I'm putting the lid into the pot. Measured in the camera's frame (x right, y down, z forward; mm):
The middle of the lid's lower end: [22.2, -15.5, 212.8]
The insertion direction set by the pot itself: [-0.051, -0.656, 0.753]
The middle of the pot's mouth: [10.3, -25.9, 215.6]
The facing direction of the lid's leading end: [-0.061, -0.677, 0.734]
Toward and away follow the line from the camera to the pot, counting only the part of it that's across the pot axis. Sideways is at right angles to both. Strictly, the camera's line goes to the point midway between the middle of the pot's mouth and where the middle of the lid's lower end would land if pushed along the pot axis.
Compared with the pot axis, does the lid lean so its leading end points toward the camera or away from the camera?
Toward
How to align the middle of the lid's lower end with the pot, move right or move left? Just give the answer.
Left
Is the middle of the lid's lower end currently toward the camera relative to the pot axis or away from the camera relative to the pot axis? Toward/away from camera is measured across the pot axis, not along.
Away
